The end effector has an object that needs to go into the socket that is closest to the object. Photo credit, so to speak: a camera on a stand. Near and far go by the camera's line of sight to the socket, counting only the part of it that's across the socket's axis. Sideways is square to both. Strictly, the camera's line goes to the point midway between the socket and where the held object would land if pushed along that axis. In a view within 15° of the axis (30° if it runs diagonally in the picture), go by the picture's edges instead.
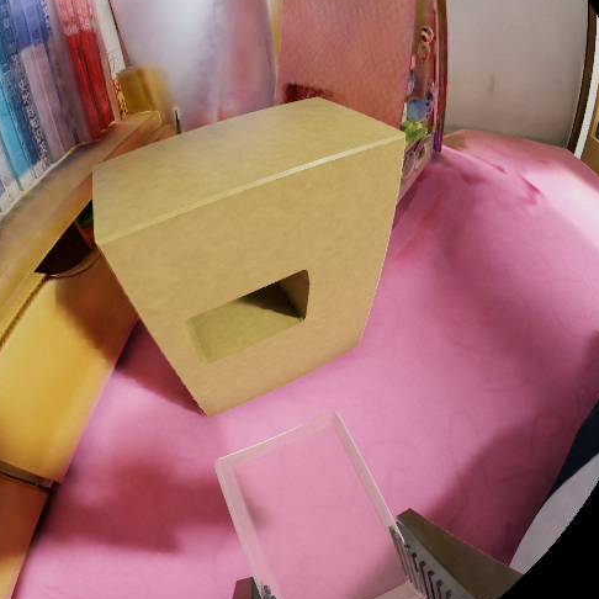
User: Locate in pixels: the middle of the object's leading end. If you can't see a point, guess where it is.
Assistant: [277, 440]

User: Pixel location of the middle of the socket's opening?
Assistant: [252, 321]

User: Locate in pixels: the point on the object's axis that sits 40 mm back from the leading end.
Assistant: [329, 557]

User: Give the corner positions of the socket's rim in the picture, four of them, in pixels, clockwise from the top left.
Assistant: [177, 322], [310, 266], [307, 319], [200, 367]

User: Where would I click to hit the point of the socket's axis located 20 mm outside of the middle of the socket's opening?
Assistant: [281, 373]

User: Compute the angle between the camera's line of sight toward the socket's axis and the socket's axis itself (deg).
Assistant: 57°

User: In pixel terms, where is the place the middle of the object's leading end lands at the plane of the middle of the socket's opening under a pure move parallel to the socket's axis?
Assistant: [235, 354]

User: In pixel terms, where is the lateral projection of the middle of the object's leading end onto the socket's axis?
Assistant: [304, 414]

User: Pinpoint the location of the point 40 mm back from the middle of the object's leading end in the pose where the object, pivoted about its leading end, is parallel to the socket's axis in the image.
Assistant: [336, 554]

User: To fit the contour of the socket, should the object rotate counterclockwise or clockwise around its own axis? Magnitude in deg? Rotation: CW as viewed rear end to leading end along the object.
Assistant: Clockwise, 6°

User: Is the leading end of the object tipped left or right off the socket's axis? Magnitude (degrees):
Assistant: Right, 3°

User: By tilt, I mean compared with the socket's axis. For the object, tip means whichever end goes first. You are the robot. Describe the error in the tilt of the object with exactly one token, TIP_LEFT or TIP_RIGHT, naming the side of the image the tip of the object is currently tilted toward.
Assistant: TIP_RIGHT

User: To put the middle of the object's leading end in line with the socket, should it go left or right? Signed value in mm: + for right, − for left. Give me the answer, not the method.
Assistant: +10

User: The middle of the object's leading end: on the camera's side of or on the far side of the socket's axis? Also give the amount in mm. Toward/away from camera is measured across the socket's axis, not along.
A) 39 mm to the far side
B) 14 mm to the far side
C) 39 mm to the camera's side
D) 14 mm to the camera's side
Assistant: B
